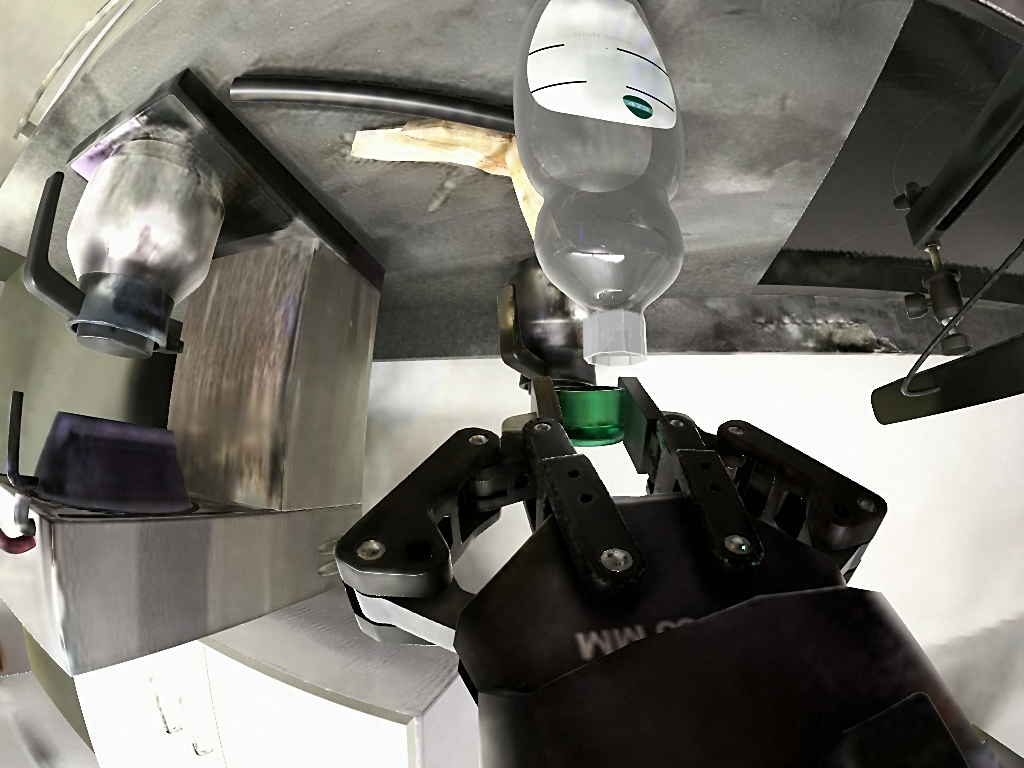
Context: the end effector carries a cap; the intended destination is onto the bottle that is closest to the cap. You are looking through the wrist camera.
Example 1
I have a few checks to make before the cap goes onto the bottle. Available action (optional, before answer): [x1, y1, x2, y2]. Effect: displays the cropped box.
[460, 270, 700, 510]
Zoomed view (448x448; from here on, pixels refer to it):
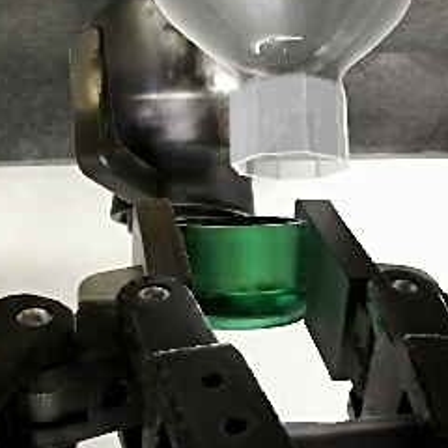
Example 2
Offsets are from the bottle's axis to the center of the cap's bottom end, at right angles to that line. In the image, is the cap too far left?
Yes
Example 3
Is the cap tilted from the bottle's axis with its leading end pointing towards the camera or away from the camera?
Towards
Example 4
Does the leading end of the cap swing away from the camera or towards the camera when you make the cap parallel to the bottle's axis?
Away
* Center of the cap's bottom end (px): [235, 220]
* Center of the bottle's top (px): [290, 167]
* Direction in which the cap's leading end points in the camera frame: [-0.02, -1.00, -0.05]
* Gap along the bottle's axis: 11.2 mm
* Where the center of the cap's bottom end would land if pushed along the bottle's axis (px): [235, 167]
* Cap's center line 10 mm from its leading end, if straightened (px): [234, 269]
